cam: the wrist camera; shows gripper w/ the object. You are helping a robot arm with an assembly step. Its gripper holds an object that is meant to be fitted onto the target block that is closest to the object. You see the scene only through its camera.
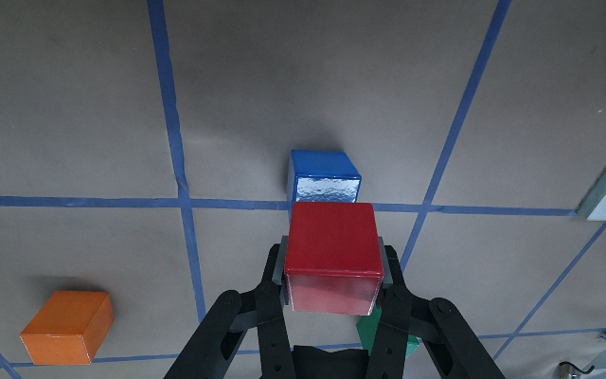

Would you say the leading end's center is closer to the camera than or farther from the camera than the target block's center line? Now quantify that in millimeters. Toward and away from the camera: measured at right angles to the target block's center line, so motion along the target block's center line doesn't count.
Farther, 2 mm
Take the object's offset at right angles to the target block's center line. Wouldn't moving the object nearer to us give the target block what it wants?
Yes
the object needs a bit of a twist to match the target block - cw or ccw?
cw
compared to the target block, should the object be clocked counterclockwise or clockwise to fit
clockwise
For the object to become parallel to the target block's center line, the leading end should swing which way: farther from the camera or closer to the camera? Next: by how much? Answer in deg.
Farther, 10 degrees
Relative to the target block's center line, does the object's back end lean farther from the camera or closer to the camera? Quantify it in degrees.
Farther, 10 degrees
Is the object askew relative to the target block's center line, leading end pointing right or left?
Right
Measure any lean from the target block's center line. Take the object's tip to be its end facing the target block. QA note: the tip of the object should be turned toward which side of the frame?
Left
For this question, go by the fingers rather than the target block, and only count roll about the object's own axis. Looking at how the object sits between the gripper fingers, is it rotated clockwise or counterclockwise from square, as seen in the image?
Clockwise
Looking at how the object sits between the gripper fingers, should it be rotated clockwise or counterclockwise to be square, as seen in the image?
Counterclockwise
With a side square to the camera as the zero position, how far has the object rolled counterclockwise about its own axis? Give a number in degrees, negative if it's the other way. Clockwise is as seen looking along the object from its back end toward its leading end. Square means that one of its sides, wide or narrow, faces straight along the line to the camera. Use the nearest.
-2
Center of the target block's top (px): [325, 204]
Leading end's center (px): [331, 225]
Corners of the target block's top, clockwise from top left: [295, 174], [363, 177], [350, 231], [290, 230]
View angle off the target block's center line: 35 degrees
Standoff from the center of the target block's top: 22 mm
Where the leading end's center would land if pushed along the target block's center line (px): [325, 207]
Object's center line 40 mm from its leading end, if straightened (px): [346, 269]
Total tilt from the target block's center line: 17 degrees
